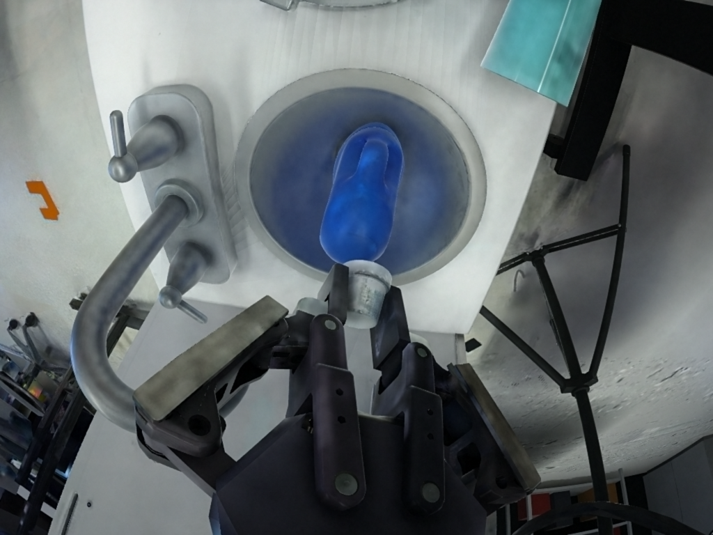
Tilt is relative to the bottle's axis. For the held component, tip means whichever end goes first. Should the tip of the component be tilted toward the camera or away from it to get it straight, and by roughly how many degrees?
Away from the camera, 15.7°
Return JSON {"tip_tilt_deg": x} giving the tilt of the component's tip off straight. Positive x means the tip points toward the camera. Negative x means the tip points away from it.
{"tip_tilt_deg": 15.7}
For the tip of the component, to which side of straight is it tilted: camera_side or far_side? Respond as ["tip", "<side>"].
["tip", "camera_side"]
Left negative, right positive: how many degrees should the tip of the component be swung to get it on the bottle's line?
-3.1°
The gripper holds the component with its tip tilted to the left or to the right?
The tip is tilted to the right.
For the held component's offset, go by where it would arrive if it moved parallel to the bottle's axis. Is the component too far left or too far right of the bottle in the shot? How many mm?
Right, 8.1 mm
